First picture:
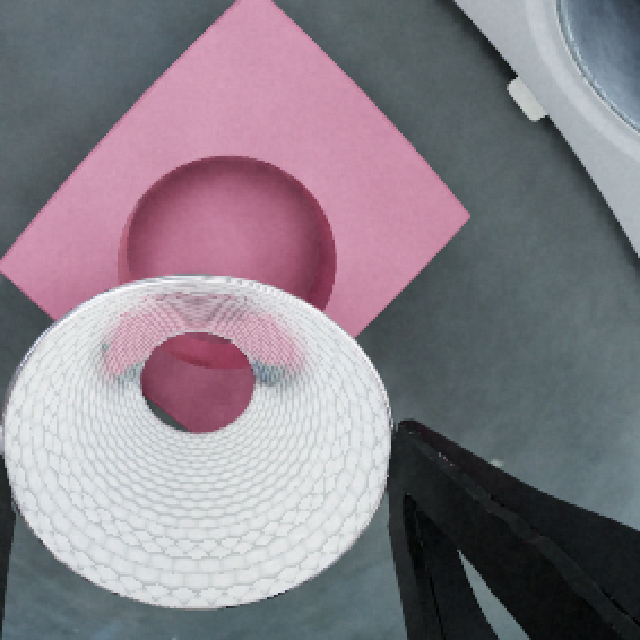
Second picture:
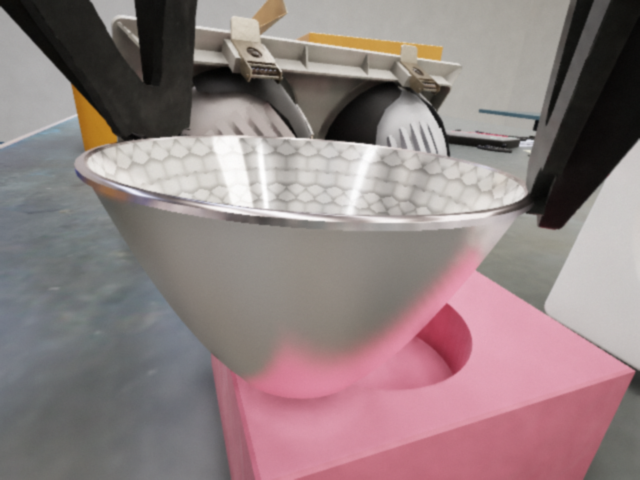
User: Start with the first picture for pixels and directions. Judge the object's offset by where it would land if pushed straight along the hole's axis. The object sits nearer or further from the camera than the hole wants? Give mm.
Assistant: Further, 27.4 mm.
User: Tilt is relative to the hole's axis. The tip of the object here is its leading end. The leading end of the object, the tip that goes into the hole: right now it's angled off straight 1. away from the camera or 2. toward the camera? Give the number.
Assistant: 1
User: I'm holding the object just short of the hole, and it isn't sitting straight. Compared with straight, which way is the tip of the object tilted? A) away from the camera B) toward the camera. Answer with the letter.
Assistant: A
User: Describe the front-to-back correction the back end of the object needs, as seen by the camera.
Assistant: Leaning away from the camera
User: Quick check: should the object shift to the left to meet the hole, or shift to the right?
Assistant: It should shift to the right.
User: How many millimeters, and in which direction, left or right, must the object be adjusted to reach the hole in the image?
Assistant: 10.1 mm, right
